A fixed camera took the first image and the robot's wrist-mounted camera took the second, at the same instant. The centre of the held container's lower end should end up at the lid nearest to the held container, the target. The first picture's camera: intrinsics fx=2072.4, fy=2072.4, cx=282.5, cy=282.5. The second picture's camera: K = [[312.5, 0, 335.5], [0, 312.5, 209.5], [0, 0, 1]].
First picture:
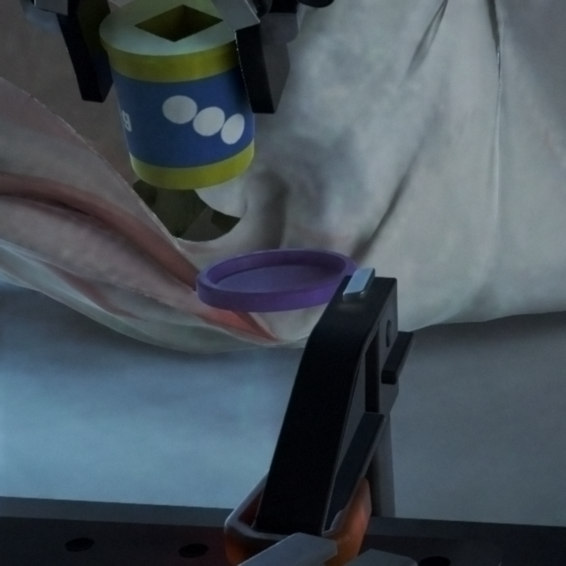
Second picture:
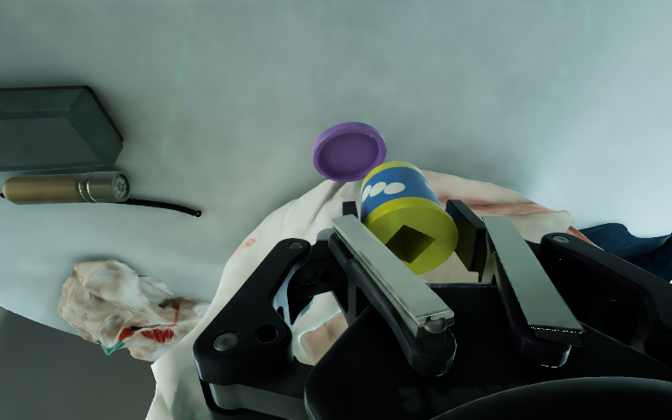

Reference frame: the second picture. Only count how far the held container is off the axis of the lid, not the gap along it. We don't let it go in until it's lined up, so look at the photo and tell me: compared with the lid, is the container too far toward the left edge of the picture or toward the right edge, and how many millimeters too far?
Toward the right edge, 23 mm
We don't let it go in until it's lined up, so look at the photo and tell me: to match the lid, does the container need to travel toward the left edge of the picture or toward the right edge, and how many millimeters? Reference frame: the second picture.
Toward the left edge, 23 mm
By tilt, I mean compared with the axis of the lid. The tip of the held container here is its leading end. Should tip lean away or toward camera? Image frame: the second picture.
toward
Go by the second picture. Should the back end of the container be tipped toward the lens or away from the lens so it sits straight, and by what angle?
Away from the lens, 15°
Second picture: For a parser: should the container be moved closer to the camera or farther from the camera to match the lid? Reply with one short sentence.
It should be moved farther from the camera.
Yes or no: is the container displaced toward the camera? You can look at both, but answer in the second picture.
Yes
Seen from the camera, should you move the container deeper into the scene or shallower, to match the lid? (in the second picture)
Deeper
